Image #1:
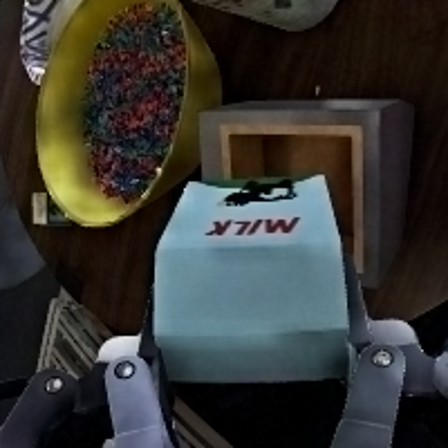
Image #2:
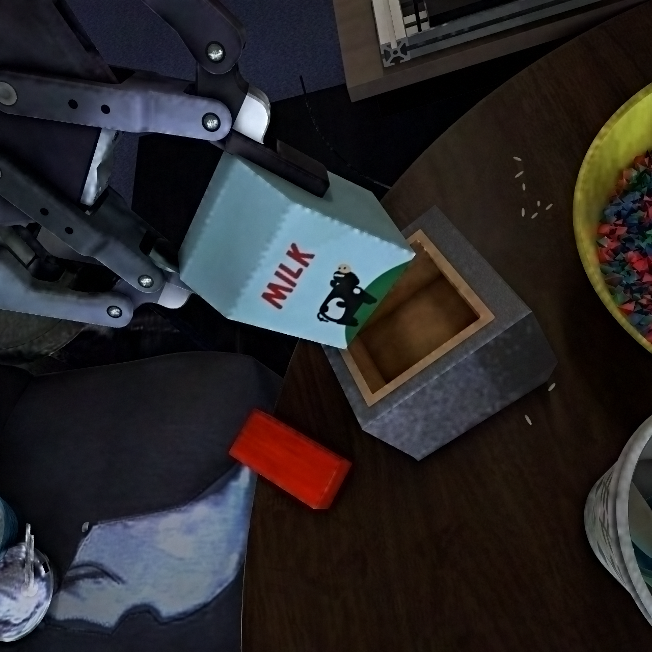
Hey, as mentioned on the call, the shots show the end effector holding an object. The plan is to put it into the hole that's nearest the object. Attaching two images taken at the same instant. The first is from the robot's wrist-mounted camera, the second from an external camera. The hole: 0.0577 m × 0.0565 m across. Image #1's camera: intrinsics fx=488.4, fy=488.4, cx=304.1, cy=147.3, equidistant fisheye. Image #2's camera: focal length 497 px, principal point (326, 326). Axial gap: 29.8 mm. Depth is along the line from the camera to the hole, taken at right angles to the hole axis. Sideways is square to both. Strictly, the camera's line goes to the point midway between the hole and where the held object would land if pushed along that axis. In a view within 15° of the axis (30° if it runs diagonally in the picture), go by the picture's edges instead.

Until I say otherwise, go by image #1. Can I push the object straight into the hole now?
Not yet. Swing the object's tail end 23.2 deg left and 6.6 deg up in the image, pivoting on its leading end. Shift the object 8.5 mm up in the image. Then push it straight in.
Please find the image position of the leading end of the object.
(260, 238)
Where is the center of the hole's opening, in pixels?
(289, 198)
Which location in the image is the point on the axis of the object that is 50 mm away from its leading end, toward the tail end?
(256, 313)
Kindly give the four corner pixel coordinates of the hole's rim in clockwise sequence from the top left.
(228, 133), (352, 135), (353, 264), (236, 251)
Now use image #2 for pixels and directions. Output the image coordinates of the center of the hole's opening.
(395, 312)
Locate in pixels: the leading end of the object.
(359, 268)
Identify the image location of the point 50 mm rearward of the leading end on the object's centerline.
(254, 231)
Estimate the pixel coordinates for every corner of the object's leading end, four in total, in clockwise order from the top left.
(372, 191), (416, 254), (344, 350), (315, 279)
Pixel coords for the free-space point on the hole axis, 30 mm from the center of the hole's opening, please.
(365, 282)
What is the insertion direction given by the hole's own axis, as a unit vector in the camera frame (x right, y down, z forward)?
[0.53, 0.41, 0.74]
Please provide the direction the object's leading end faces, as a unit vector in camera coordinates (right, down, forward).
[0.83, 0.23, 0.51]
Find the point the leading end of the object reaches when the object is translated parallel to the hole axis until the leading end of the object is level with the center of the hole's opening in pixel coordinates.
(389, 299)
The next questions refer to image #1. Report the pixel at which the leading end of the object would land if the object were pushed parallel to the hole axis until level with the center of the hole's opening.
(289, 216)
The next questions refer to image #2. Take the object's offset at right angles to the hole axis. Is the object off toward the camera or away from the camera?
away from the camera
